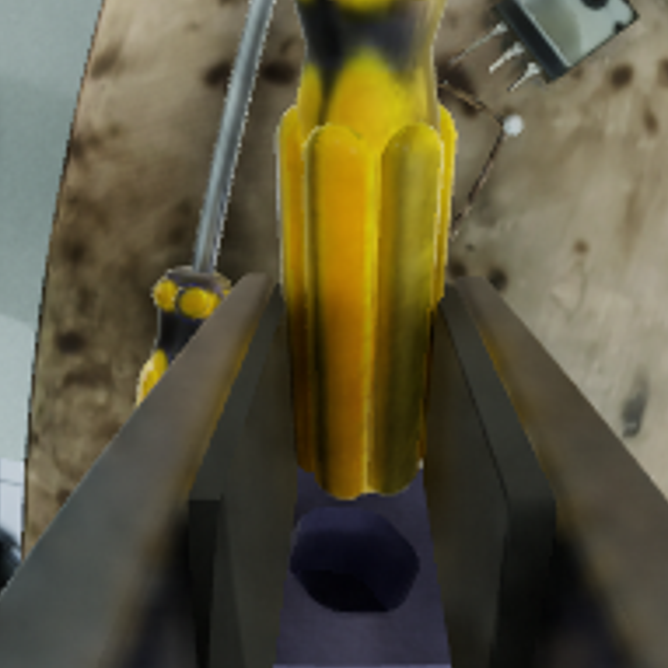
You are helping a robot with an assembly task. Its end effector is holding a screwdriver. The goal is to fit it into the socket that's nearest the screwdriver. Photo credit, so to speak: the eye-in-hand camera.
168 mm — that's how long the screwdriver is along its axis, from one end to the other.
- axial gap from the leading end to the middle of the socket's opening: 10.8 mm
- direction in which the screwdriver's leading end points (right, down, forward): [-0.04, 0.79, 0.61]
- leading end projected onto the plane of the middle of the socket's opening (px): x=344, y=514
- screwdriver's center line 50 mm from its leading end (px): x=367, y=102
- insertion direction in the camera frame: [-0.26, 0.77, 0.58]

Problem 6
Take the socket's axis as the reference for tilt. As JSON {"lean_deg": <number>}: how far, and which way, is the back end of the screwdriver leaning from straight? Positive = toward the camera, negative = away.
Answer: {"lean_deg": 3}

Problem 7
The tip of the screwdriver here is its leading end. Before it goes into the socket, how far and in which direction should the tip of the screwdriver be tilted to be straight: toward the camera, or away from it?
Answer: 3° toward the camera

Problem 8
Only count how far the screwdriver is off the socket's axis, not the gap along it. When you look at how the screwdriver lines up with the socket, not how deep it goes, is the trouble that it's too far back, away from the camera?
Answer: Yes
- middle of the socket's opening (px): x=352, y=557
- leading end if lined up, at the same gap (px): x=370, y=507
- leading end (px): x=360, y=464
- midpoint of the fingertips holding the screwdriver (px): x=363, y=386

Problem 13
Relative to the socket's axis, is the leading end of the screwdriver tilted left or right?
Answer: right

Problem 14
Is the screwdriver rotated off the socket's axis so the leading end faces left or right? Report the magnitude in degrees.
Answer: right, 13°
